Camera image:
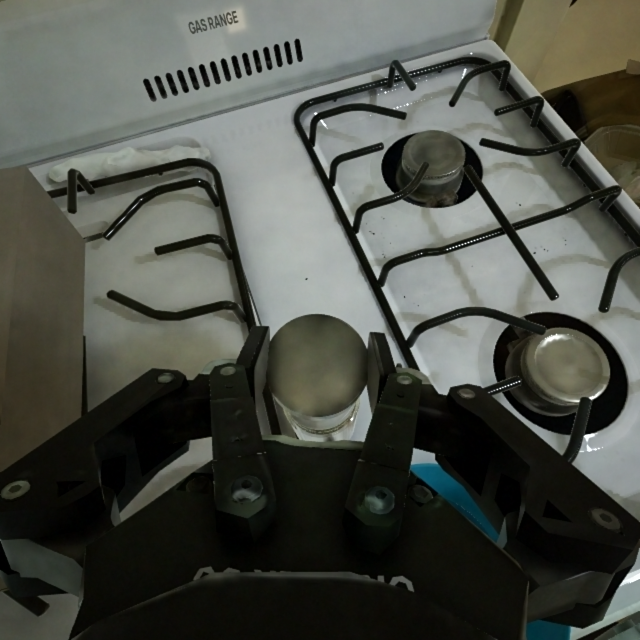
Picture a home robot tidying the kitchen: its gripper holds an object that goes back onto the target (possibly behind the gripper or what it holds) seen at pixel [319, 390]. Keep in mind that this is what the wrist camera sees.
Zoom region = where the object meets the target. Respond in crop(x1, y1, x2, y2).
crop(240, 300, 400, 460)
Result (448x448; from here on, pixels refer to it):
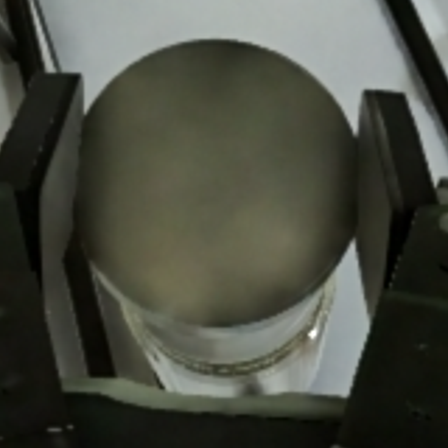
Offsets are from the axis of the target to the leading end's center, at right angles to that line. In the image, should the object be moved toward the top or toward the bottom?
Bottom
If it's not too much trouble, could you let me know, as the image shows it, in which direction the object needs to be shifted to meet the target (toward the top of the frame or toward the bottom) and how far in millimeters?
Toward the bottom of the frame, 2 mm
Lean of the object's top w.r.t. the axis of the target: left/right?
right
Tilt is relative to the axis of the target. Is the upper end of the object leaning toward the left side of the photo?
No
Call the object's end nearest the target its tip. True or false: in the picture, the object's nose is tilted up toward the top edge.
True
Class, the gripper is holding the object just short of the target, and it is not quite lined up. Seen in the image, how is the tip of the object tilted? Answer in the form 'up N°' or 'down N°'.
up 3.6°
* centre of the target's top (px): [223, 252]
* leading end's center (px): [213, 196]
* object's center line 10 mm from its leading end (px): [215, 181]
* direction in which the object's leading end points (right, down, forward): [-0.04, 0.35, 0.93]
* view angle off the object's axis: 13.8 degrees
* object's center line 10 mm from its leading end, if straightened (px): [210, 177]
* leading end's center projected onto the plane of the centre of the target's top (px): [221, 244]
